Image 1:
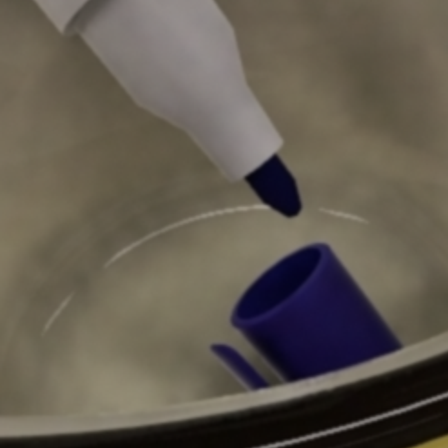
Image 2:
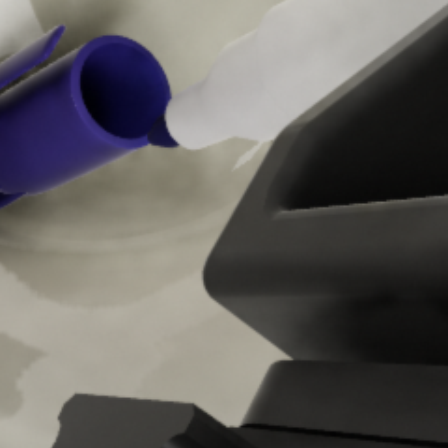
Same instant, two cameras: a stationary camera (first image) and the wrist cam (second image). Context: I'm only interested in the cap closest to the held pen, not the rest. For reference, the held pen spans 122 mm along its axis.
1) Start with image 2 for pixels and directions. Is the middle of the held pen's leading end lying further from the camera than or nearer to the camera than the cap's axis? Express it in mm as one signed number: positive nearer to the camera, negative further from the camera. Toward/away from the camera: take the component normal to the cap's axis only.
+5.3
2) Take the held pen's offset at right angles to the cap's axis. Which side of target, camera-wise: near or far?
Near.
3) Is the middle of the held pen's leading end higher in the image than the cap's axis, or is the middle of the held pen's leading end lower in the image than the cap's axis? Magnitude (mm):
lower, 7.2 mm
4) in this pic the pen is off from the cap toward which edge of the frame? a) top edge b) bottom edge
b
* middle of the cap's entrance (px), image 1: (278, 282)
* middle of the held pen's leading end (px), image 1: (297, 215)
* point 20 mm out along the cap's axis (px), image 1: (172, 153)
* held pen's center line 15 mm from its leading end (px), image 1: (213, 103)
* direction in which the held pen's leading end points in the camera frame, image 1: [0.58, 0.73, 0.36]
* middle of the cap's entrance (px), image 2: (123, 90)
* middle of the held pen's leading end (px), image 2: (151, 139)
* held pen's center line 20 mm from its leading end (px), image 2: (257, 88)
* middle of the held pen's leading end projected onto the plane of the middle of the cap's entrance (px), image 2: (119, 154)
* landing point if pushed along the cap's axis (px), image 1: (331, 260)
